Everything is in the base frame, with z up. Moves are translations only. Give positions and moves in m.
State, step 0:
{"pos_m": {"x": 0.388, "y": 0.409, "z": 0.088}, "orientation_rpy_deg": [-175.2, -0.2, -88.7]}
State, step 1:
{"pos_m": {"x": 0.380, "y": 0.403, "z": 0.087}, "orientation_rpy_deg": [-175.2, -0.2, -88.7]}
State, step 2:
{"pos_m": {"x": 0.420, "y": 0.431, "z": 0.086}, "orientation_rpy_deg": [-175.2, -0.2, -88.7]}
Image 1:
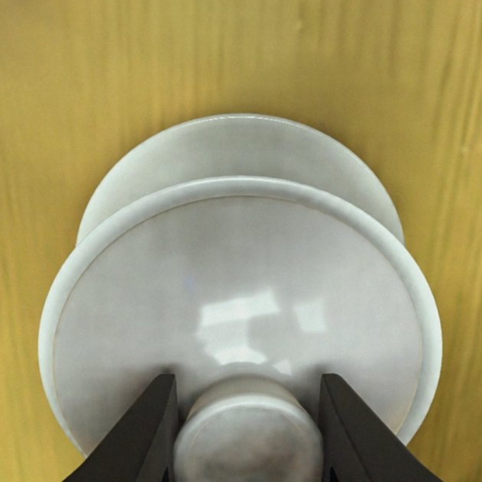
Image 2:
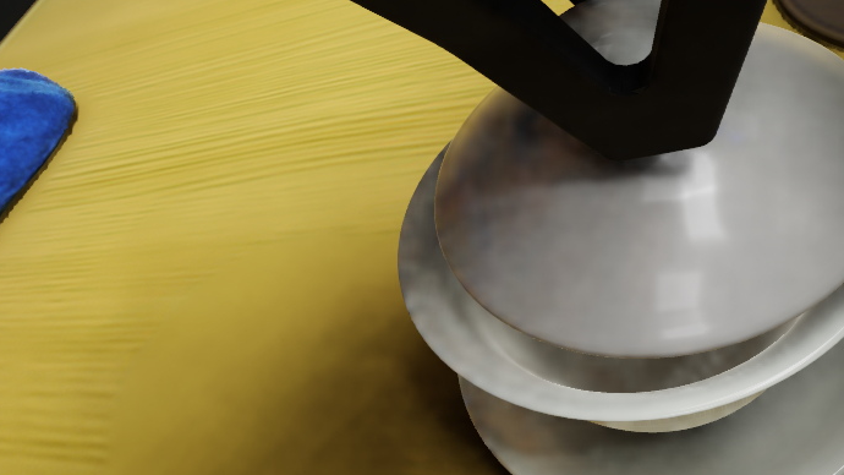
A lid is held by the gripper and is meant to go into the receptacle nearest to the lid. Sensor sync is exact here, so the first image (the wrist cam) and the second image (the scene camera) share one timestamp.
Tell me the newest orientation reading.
[-175.2, -0.2, -88.7]

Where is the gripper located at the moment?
{"x": 0.420, "y": 0.431, "z": 0.086}

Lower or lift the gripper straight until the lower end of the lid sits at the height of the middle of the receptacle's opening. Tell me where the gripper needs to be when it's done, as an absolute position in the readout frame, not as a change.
{"x": 0.420, "y": 0.431, "z": 0.078}
